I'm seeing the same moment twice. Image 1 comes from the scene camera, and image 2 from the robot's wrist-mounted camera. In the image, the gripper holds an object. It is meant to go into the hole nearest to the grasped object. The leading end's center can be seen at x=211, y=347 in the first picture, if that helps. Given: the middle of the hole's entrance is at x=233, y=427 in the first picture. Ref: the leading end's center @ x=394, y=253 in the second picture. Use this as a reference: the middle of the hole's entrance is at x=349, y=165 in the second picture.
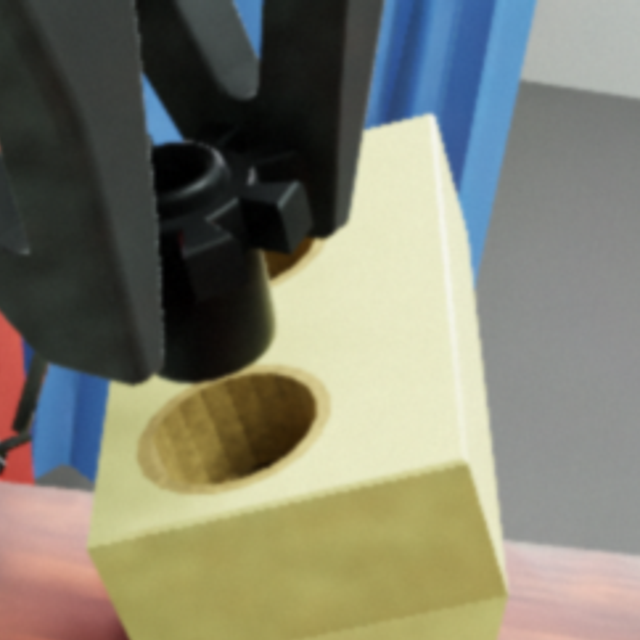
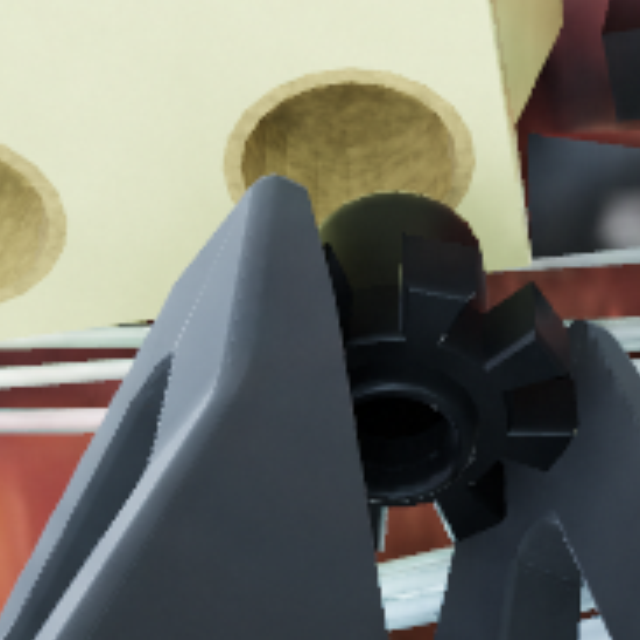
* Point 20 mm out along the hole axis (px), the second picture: x=353, y=348
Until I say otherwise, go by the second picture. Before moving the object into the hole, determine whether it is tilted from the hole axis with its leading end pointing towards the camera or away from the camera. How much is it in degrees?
Away, 4°
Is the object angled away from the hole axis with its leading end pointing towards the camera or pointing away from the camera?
Away
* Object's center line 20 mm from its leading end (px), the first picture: x=160, y=169
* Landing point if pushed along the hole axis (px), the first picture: x=249, y=444
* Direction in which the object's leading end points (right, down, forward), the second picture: [-0.04, -0.49, 0.87]
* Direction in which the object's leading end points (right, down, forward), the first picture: [0.18, 0.78, 0.60]
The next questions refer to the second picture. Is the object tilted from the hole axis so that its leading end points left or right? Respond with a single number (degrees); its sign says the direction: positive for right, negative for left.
2
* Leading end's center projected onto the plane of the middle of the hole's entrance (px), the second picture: x=389, y=143
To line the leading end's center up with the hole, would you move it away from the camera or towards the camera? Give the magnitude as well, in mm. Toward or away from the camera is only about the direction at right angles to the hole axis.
Away, 2 mm
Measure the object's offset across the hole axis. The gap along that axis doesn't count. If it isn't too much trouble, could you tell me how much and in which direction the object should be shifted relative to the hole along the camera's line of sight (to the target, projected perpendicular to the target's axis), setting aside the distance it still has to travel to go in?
2 mm away from the camera
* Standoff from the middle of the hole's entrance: 13 mm
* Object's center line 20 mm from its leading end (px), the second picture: x=392, y=448
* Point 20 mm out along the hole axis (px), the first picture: x=171, y=270
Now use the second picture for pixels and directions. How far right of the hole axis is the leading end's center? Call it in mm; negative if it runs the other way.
3
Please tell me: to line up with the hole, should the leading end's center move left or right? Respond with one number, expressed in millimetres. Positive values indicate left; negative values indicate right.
3
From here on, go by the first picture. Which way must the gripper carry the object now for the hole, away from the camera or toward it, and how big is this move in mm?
Away from the camera, 4 mm.
